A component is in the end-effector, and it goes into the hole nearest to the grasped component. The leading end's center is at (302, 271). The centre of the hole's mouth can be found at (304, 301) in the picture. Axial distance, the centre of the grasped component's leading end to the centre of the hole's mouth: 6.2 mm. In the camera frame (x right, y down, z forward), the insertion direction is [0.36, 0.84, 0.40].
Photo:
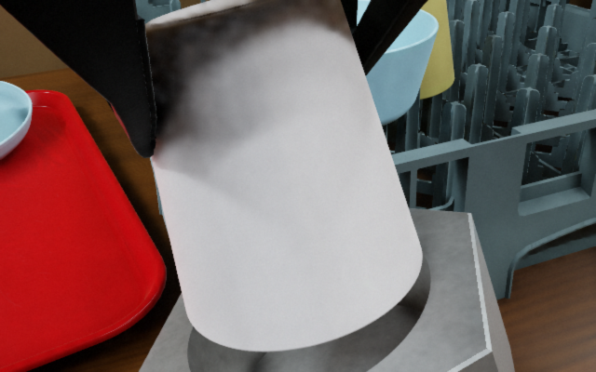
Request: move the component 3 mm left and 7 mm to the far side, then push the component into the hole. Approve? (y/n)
No. That move goes the wrong way. Tilt the component's back end 8 degrees left, pivoting on its leading end. Move the component 3 mm left and 7 mm to the near side. Then slide it straight in.

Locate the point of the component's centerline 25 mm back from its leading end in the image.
(283, 202)

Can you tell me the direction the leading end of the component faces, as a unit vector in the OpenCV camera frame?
[0.23, 0.89, 0.39]

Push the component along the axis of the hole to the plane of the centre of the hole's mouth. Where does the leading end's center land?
(309, 286)
